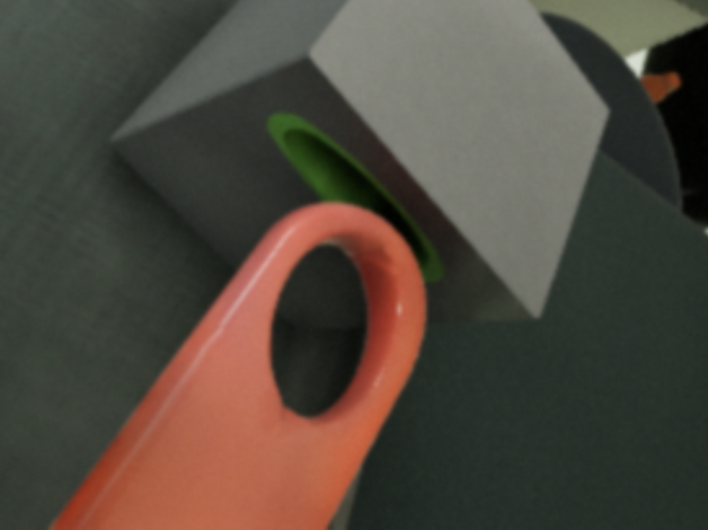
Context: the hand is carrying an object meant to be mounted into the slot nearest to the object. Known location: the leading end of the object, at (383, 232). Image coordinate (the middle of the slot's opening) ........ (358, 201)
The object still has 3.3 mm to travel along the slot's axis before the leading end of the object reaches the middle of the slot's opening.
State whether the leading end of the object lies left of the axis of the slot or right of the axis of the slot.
right
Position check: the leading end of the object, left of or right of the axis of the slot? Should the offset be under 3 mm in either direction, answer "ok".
right
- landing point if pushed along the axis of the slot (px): (394, 211)
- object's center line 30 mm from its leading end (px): (248, 466)
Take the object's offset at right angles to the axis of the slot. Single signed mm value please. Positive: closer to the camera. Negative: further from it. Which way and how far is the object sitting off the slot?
2
